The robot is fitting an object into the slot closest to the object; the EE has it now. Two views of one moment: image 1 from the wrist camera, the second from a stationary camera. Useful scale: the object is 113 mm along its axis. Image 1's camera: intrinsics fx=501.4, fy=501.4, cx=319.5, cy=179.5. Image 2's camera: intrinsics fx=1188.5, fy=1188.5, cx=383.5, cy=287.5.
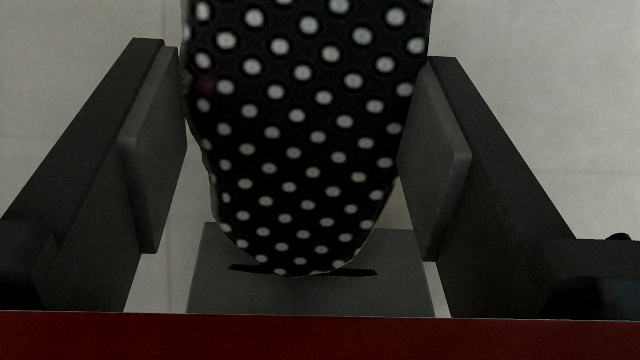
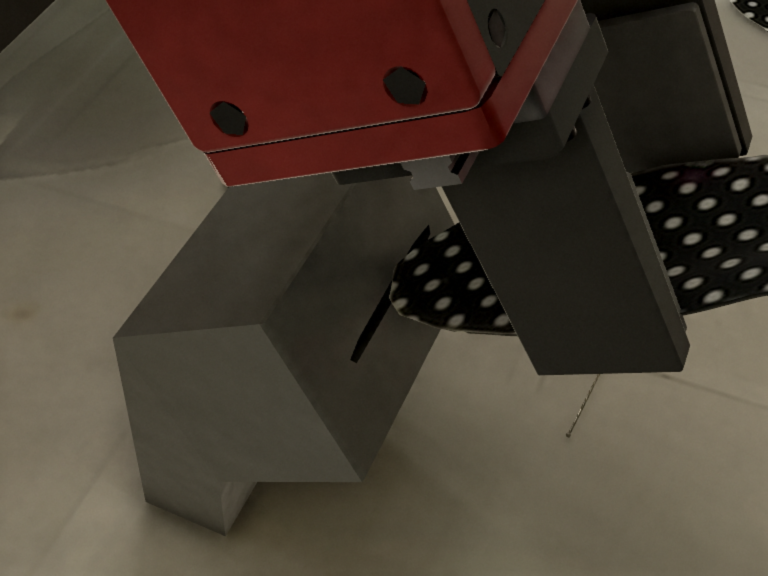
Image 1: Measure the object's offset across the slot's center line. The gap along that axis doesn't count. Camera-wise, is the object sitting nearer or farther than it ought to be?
nearer
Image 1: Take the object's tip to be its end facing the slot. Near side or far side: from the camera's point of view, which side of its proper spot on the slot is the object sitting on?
Near side
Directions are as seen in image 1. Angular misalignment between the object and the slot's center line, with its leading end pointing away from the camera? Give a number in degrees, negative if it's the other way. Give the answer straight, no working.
0
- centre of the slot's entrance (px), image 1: (303, 270)
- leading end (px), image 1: (294, 276)
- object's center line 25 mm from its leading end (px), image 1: (297, 217)
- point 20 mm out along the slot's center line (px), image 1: (307, 225)
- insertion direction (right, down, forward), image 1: [-0.08, 0.76, 0.64]
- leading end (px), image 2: (394, 272)
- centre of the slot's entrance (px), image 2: (392, 289)
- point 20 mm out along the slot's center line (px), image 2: (469, 281)
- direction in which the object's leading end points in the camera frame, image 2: [-0.83, 0.09, 0.55]
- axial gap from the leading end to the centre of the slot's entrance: 0.7 mm
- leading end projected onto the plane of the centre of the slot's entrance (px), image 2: (392, 272)
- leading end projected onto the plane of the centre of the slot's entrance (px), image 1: (294, 277)
